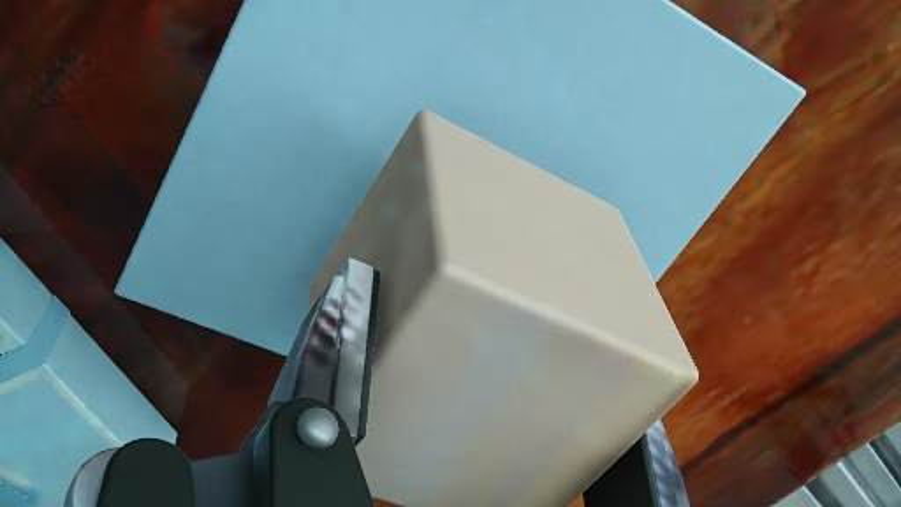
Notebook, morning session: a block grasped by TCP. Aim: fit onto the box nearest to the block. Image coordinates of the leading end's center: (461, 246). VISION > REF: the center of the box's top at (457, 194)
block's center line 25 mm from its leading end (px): (473, 311)
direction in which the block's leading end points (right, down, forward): [-0.09, -0.58, 0.81]
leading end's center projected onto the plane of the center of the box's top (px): (446, 193)
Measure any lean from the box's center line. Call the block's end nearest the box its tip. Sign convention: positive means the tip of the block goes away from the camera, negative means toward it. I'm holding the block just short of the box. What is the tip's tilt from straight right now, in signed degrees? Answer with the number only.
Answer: -5
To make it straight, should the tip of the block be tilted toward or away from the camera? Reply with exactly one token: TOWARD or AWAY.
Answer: AWAY
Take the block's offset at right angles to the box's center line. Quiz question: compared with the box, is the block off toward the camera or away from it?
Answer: Toward it
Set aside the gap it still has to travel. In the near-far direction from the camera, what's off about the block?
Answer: It's too near the camera.
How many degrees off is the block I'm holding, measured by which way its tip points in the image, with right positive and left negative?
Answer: 3°
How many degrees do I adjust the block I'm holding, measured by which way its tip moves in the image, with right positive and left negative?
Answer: -3°
